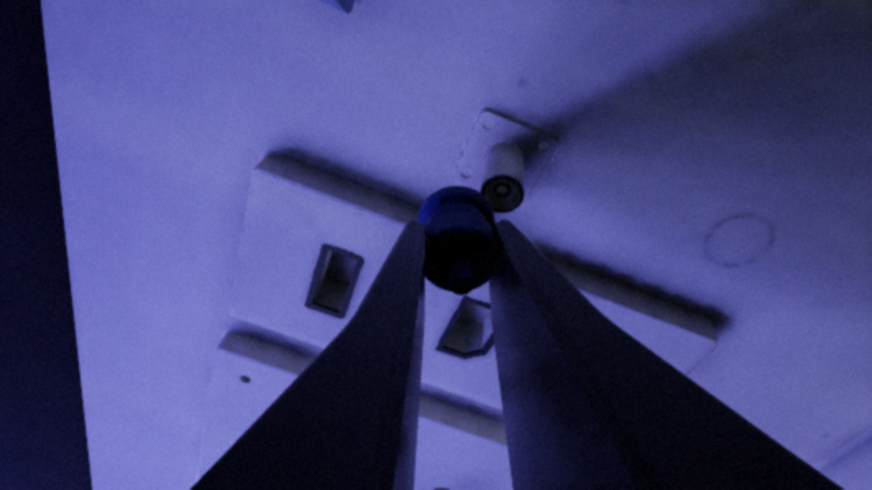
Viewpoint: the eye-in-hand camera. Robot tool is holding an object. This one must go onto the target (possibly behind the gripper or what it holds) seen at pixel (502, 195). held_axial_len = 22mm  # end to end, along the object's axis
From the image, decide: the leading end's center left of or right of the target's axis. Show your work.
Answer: Leading end at [455, 218], target at [502, 195]
Gap along the axis ≈ 3.4 mm
Pushed straight on, it lands at [457, 209]
Its miss has a component of 42.4 px left
Scale that way ≈ 5.14 px/mm
Offset = 42.4 / 5.14 = 8.2 mm
Answer: left
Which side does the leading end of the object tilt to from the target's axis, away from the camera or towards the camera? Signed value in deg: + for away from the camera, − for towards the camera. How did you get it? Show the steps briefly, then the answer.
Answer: If it were straight, the object would be seen about 33° from end-on
It's seen about 30° from end-on
Its back end leans 33 - 30 = 3° towards the camera, so its leading end points away from the camera
Answer: 3
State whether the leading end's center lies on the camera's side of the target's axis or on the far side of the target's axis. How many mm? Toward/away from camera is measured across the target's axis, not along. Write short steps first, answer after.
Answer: Leading end at [455, 218], target at [502, 195]
Gap along the axis ≈ 3.4 mm
Pushed straight on, it lands at [457, 209]
Its miss has a component of 18.9 px away from the camera
Scale that way ≈ 4.4 px/mm
Offset = 18.9 / 4.4 = 4.3 mm
Answer: 4.3 mm to the far side
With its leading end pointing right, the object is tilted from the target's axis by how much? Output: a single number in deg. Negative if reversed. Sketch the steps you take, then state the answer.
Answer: Leading end at [455, 218]
20 mm back along its center line: [463, 280]
If it were straight, that would be at [443, 285]
The difference has a component of 19.2 px right
At about 6.21 px/mm, that's 19.2 / 6.21 = 3.1 mm
Its back end leans asin(3.1 / 20) = 9° that way, so its leading end points left
Answer: -9
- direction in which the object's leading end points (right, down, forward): [-0.03, -0.54, 0.84]
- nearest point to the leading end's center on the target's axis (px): [501, 204]
